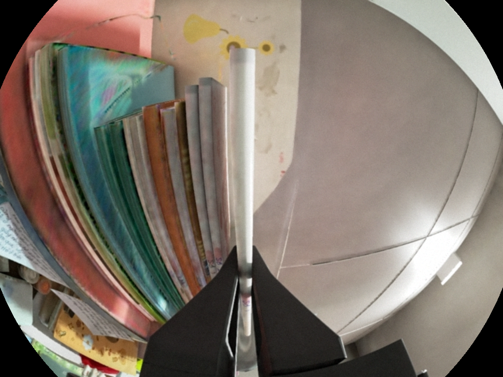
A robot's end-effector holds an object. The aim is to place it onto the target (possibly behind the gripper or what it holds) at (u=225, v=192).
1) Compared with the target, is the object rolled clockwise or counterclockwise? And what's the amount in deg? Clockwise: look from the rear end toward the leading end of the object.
counterclockwise, 2.8°
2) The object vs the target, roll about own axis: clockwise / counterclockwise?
counterclockwise
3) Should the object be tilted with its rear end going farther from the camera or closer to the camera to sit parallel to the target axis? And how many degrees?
farther, 3.3°
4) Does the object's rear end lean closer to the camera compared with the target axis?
yes
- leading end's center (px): [241, 207]
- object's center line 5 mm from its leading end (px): [247, 207]
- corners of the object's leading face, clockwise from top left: [228, 48], [242, 76], [244, 230], [244, 335]
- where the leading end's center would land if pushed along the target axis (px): [223, 207]
